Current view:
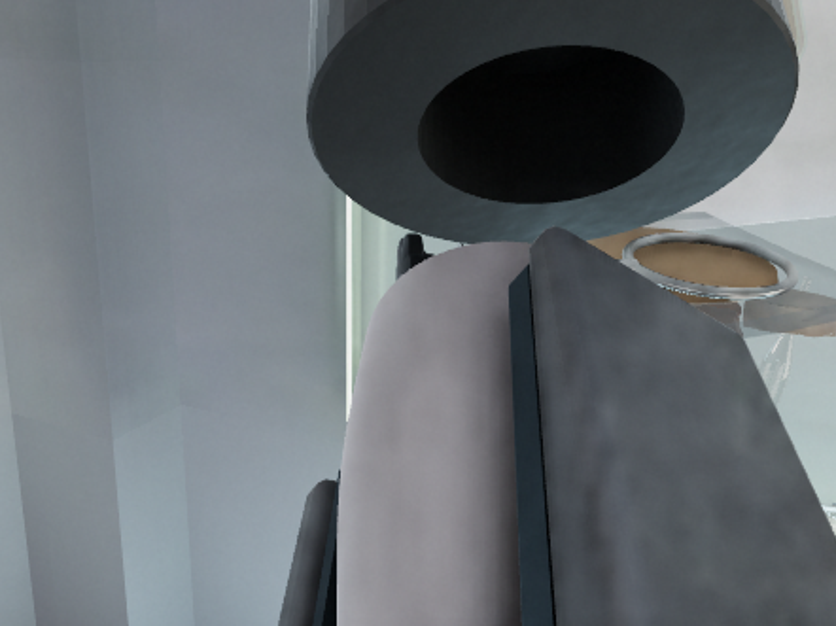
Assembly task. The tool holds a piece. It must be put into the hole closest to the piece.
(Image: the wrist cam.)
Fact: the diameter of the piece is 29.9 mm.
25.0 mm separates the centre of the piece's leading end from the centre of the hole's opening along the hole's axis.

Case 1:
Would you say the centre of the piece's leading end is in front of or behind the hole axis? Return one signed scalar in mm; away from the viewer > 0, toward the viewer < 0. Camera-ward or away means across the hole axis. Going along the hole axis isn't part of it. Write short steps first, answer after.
Leading end at [501, 354], hole at [550, 135]
Gap along the axis ≈ 25.0 mm
Pushed straight in, it lands at [487, 161]
Its miss has a component of 19.7 px away from the viewer
Scale that way ≈ 4.78 px/mm
Offset = 19.7 / 4.78 = 4.1 mm
Final answer: 4.1
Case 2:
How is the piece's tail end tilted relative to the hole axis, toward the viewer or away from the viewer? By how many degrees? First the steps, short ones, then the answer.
If it were straight, the piece would be seen about 69° from end-on
It's seen about 40° from end-on
Its tail end leans 69 - 40 = 29° toward the viewer, so its leading end points away from the viewer
Final answer: Toward, 29°
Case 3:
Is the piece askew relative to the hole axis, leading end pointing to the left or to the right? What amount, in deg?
Right, 1°
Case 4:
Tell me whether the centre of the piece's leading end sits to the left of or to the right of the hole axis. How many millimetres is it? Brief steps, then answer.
Leading end at [501, 354], hole at [550, 135]
Gap along the axis ≈ 25.0 mm
Pushed straight in, it lands at [487, 161]
Its miss has a component of 65.0 px to the left
Scale that way ≈ 8.45 px/mm
Offset = 65.0 / 8.45 = 7.7 mm
Final answer: Left, 7.7 mm
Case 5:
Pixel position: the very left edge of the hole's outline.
[418, 148]
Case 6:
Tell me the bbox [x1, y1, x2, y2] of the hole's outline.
[417, 45, 684, 203]
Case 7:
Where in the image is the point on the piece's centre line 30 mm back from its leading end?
[505, 596]
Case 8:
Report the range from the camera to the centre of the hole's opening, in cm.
10.4 cm
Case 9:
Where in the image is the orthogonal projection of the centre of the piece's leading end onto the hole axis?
[573, 333]
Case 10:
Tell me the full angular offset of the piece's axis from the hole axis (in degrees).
29°
